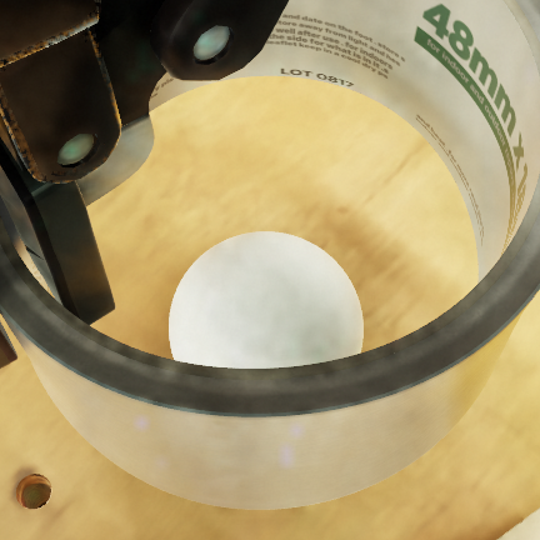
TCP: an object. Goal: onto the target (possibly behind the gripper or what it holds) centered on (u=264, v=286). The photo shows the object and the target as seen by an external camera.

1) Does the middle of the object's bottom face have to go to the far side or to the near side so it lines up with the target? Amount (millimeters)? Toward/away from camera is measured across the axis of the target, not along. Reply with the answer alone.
0 mm
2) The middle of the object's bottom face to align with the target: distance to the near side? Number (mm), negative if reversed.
0
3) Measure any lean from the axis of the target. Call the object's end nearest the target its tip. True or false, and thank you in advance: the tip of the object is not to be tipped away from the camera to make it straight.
True
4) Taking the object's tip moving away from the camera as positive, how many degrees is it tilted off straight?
2°
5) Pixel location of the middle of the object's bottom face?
(265, 257)
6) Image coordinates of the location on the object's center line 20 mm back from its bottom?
(266, 203)
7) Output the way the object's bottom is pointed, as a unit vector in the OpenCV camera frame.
[0.09, 0.45, 0.89]
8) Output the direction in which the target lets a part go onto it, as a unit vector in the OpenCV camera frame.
[0.10, 0.48, 0.87]
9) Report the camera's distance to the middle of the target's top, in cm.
20.2 cm
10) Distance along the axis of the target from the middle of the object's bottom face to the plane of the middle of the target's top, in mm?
11 mm
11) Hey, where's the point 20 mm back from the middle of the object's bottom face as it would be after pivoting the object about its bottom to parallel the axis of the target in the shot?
(265, 200)
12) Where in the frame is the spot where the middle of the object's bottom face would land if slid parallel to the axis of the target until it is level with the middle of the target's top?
(265, 284)
